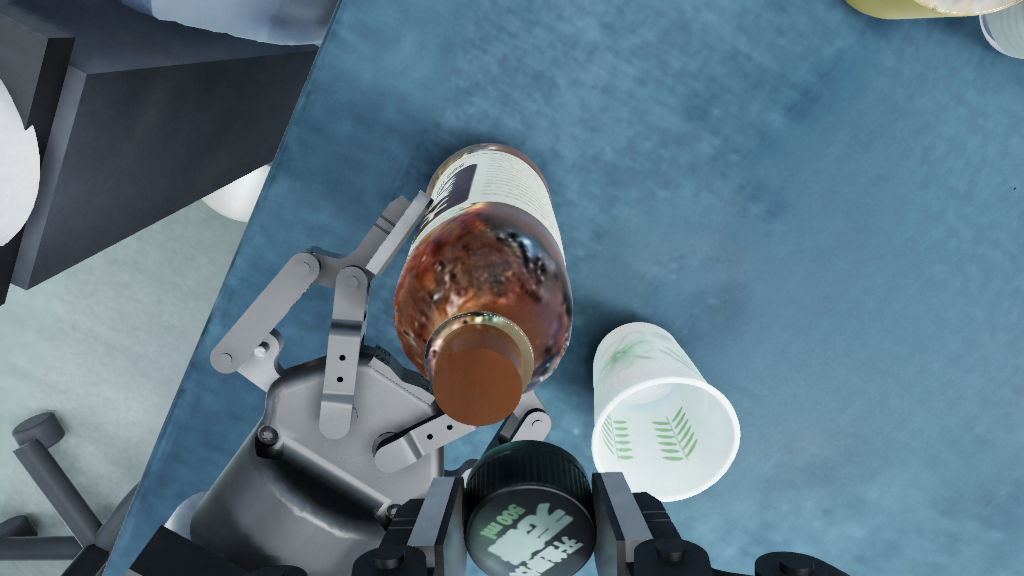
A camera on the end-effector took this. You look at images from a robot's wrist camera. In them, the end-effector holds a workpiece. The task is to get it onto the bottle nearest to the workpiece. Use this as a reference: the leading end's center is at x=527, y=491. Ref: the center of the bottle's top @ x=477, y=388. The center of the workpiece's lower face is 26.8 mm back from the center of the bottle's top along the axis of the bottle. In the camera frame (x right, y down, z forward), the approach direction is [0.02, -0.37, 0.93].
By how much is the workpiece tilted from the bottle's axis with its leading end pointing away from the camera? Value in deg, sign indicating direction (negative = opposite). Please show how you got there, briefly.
If it were straight, the workpiece would be seen about 40° from end-on
It's seen about 39° from end-on
Its rear end leans 40 - 39 = 1° towards the camera, so its leading end points away from the camera
So: 1
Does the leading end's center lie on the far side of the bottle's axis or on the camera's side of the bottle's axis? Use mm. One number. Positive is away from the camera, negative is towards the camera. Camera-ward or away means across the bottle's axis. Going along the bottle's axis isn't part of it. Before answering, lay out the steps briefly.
Leading end at x=527, y=491, bottle at x=477, y=388
Gap along the axis ≈ 26.8 mm
Pushed straight on, it lands at x=527, y=428
Its miss has a component of 37.8 px away from the camera
Scale that way ≈ 3.04 px/mm
Offset = 37.8 / 3.04 = 12.4 mm
So: 12.4
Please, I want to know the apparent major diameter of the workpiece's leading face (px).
125 px
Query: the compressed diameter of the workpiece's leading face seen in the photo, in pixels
101 px
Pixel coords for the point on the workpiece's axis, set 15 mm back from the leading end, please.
x=528, y=535
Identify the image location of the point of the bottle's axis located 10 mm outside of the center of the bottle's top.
x=474, y=407
